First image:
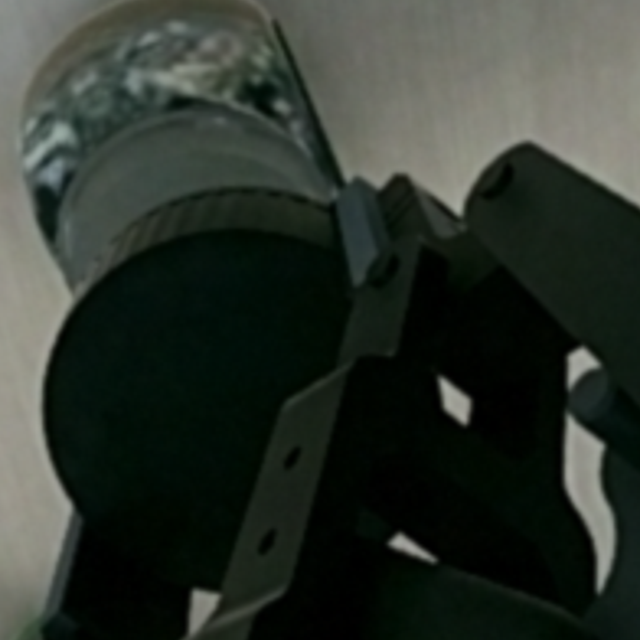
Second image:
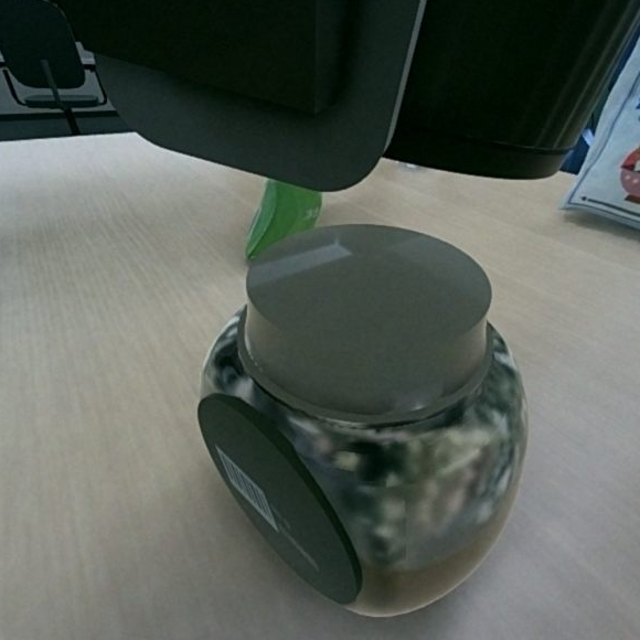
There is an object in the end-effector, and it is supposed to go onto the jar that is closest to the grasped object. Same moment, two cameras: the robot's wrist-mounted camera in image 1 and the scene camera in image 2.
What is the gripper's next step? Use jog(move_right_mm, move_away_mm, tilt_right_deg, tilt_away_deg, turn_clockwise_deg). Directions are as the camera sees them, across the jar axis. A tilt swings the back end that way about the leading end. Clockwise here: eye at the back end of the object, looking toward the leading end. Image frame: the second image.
jog(2.4, 6.0, -12, 2, 0)
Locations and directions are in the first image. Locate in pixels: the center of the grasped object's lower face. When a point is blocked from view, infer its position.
[246, 358]
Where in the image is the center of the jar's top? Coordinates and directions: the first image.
[201, 272]
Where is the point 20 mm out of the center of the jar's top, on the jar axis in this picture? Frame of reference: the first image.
[209, 327]
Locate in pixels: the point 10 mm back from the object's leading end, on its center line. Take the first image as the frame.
[244, 388]
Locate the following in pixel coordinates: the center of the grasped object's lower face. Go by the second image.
[365, 101]
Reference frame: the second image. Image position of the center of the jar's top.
[369, 270]
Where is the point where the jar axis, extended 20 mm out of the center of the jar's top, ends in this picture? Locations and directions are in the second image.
[374, 184]
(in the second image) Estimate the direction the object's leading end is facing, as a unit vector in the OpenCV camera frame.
[-0.24, 0.79, 0.56]
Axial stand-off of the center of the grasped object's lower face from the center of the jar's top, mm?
35.5 mm
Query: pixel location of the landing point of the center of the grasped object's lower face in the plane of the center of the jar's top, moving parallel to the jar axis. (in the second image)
[358, 284]
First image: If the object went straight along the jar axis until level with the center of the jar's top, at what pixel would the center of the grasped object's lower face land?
[226, 254]
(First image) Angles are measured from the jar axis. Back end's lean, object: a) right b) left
b
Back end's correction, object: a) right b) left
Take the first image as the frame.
a
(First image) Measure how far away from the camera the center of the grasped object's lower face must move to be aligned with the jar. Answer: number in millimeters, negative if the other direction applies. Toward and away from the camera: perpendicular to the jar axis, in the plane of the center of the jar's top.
+3.2
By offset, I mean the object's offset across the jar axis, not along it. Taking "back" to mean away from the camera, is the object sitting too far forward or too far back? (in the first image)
too far forward
